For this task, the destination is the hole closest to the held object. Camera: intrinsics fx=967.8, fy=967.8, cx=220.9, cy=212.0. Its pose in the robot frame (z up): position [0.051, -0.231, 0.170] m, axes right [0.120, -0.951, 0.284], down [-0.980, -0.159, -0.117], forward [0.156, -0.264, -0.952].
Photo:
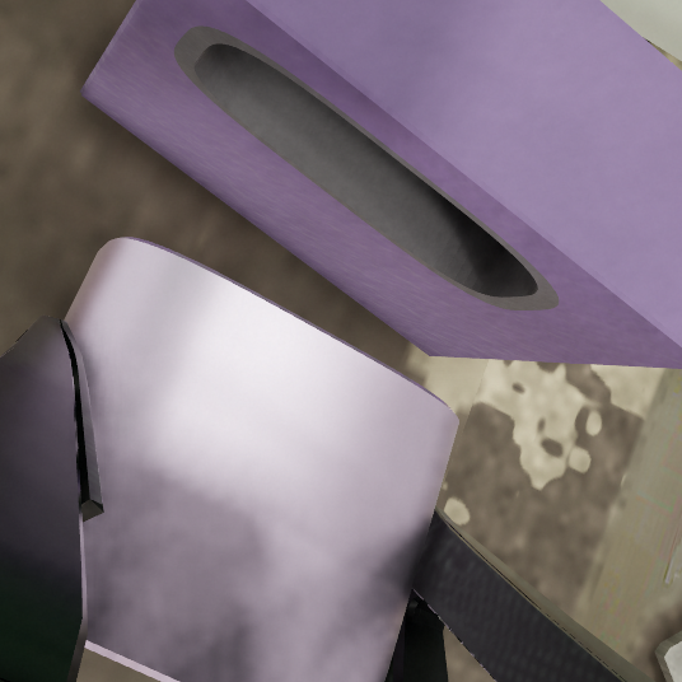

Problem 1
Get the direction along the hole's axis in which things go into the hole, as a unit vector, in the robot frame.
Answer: [0.89, -0.46, 0.00]
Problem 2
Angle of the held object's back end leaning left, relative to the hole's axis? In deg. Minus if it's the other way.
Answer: -10
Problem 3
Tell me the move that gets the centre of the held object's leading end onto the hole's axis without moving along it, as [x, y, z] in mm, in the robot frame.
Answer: [1.0, 2.0, 1.3]
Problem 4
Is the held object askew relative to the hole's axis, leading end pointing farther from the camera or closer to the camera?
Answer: farther
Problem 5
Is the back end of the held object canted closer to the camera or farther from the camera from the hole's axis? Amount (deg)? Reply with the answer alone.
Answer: closer, 9°
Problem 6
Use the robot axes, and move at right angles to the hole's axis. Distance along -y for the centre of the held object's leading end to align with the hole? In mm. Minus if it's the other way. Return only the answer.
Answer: -2.0
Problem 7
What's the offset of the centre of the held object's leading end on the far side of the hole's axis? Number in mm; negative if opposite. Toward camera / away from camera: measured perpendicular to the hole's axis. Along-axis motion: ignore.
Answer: 1.9
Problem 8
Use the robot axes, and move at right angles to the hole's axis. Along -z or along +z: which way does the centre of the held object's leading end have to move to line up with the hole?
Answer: +z
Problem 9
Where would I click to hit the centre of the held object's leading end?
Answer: (283, 330)
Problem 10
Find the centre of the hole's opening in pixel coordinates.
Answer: (363, 179)
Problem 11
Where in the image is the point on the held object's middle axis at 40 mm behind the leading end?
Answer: (166, 631)
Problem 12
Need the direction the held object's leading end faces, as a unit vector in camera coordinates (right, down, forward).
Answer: [0.37, -0.83, 0.42]
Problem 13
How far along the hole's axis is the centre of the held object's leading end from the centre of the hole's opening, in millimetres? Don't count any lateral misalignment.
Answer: 23.8 mm
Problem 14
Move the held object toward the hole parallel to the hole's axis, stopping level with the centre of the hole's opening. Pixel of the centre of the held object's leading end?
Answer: (372, 190)
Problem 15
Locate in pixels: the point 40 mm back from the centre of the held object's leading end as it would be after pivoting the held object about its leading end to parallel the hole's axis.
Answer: (112, 599)
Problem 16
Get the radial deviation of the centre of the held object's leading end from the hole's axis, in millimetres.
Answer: 2.6 mm
